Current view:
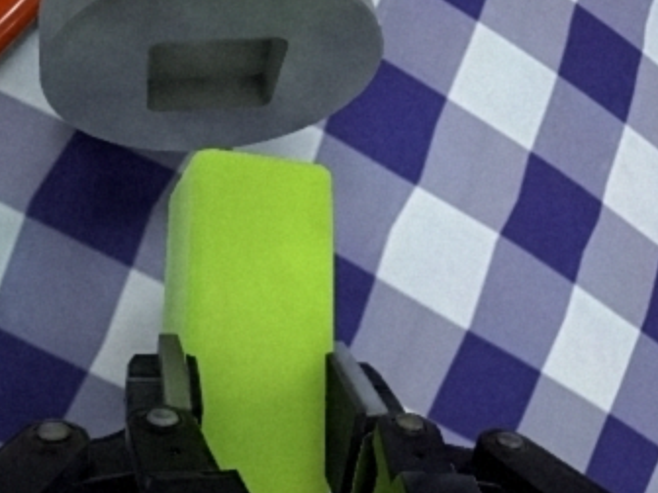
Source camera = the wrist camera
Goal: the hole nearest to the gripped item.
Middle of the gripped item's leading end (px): (246, 178)
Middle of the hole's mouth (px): (214, 76)
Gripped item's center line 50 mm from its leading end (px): (241, 381)
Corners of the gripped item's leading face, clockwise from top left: (197, 143), (332, 162), (286, 207), (169, 193)
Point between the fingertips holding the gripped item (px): (245, 373)
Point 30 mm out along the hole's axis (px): (228, 180)
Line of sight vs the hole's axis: 59°
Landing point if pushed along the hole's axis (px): (231, 76)
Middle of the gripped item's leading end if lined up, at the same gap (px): (228, 179)
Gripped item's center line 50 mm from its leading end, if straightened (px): (271, 379)

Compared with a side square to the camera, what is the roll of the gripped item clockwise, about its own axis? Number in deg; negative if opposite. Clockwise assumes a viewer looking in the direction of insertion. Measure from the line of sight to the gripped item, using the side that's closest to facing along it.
17

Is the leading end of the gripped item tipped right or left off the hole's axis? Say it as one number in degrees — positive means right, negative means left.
8

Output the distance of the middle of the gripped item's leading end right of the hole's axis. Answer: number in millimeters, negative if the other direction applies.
4

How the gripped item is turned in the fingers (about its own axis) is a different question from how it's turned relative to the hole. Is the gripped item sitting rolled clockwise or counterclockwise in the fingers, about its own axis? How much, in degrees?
Clockwise, 7°

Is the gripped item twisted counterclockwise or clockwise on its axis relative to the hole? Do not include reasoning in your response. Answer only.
Clockwise

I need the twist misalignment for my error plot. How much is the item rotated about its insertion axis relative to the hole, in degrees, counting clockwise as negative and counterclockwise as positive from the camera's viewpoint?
-9°
